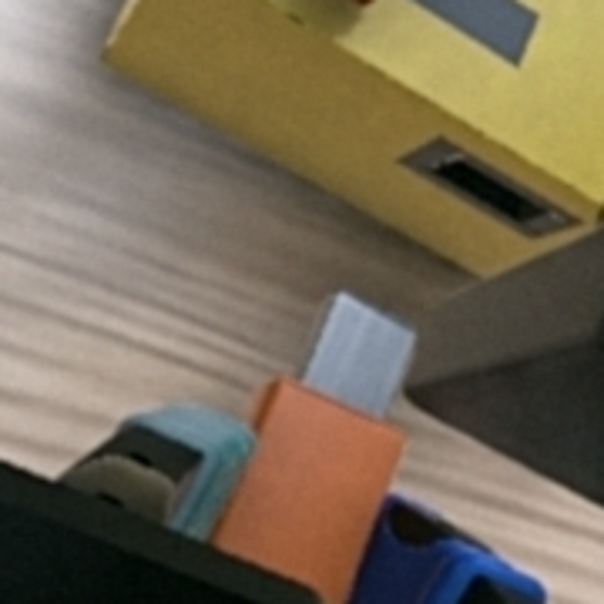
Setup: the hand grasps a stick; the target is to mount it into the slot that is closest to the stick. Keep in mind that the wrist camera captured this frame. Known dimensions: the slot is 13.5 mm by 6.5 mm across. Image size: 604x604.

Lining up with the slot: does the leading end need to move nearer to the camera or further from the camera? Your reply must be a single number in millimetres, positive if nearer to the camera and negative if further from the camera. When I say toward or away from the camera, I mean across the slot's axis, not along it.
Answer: -1

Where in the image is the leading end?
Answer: [373, 309]

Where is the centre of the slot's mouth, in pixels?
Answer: [488, 191]

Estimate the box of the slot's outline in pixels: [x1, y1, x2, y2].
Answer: [432, 159, 546, 221]

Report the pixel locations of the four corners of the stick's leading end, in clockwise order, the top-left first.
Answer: [325, 292], [339, 285], [421, 326], [406, 331]

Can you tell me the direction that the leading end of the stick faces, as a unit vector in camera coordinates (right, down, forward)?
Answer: [0.36, -0.92, 0.18]

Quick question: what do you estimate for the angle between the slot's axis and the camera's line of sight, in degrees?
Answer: 68°

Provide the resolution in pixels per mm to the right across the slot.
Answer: 7.3

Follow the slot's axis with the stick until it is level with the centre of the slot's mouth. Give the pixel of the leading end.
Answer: [433, 165]

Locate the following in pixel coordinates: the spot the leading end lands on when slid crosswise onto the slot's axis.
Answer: [430, 335]

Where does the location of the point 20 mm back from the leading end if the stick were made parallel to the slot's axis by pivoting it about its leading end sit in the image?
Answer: [316, 446]
